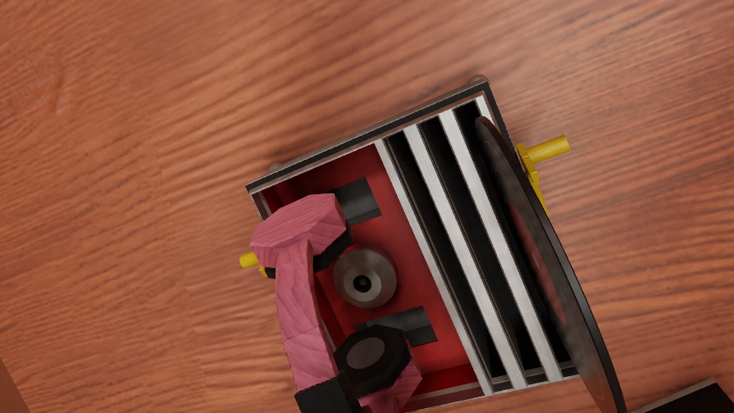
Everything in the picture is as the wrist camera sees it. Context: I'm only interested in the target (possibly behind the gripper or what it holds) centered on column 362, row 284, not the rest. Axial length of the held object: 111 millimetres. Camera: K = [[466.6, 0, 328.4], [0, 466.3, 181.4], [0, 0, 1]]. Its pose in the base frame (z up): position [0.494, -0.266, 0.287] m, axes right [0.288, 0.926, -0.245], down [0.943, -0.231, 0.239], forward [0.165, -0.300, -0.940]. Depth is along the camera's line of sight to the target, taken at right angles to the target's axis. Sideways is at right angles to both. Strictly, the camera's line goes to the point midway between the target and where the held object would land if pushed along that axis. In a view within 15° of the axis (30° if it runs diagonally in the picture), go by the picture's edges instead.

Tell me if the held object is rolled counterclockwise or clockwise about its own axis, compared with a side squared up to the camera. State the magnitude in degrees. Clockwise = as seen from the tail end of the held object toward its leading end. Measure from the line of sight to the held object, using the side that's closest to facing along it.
Counterclockwise, 22 deg
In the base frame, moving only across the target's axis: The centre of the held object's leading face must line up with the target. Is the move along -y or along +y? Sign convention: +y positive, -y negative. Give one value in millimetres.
9.2
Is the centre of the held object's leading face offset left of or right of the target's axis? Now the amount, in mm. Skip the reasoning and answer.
Left, 12.4 mm
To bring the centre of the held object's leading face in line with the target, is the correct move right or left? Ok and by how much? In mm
Right, 12.4 mm
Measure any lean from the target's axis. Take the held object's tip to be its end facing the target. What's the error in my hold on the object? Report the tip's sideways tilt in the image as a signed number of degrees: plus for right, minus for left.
-15°
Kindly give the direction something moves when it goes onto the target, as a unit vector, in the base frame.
[0.00, 0.00, -1.00]
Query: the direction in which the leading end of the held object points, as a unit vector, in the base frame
[-0.14, -0.23, -0.96]
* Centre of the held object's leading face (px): (338, 283)
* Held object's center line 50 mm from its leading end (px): (342, 340)
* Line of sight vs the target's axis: 28 deg
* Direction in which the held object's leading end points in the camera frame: [-0.01, -0.31, 0.95]
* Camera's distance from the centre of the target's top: 27.6 cm
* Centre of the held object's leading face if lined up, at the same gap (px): (358, 294)
